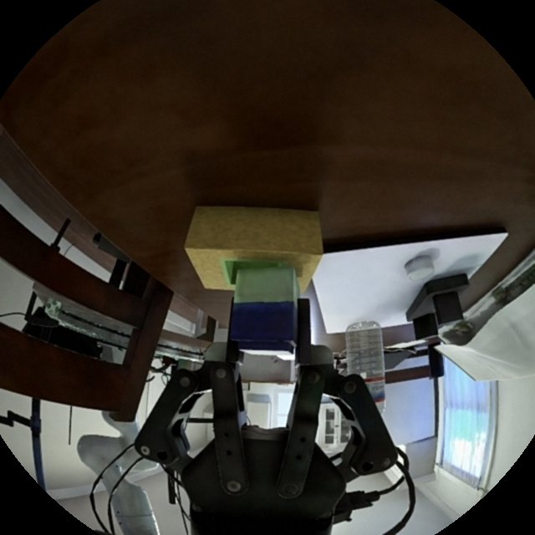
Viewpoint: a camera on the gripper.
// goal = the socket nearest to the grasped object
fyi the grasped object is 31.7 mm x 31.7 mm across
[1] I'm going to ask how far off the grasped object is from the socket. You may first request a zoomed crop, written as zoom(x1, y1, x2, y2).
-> zoom(160, 200, 350, 390)
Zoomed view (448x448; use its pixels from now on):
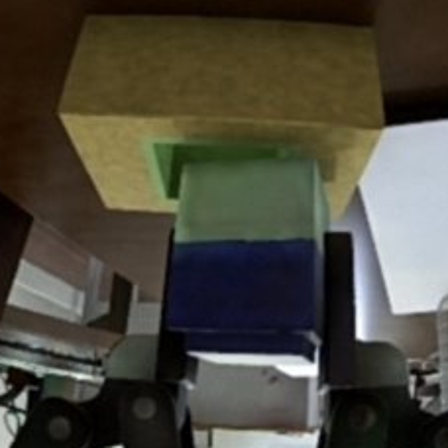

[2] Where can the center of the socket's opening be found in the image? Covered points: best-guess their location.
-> [221, 177]

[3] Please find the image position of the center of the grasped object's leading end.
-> [261, 187]

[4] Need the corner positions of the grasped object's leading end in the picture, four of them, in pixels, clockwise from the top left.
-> [182, 163], [314, 154], [329, 207], [220, 212]

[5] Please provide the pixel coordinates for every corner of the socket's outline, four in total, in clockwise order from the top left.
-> [152, 142], [288, 149], [277, 204], [166, 199]

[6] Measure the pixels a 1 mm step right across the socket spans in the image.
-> 3.7

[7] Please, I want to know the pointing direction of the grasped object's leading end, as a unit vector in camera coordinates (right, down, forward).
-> [0.05, -0.89, 0.46]

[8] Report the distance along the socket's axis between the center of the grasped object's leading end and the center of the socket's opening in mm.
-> 5 mm

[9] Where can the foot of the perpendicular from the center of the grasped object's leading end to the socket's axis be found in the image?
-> [219, 193]

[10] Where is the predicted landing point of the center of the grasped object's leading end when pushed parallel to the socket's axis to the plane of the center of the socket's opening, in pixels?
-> [262, 170]

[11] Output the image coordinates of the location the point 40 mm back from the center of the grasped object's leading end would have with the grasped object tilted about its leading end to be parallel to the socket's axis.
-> [256, 343]

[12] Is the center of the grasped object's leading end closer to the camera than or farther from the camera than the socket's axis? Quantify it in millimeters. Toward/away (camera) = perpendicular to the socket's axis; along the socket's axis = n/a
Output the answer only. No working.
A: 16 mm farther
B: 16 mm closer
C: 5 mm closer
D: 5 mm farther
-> C

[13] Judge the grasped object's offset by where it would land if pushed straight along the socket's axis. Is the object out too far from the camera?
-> No

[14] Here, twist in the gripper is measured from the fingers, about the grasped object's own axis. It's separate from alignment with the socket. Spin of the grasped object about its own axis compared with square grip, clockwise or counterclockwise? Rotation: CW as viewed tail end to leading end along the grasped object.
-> counterclockwise

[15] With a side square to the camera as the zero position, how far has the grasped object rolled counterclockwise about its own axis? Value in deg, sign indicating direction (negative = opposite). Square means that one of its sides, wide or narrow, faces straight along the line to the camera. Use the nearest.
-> 14

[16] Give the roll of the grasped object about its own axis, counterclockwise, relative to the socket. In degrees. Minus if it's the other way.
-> 16

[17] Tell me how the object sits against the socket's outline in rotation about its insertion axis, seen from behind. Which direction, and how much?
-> Counterclockwise, 16 degrees

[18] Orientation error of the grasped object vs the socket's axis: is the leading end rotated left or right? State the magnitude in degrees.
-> right, 1°

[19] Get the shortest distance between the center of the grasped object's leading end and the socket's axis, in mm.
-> 12 mm
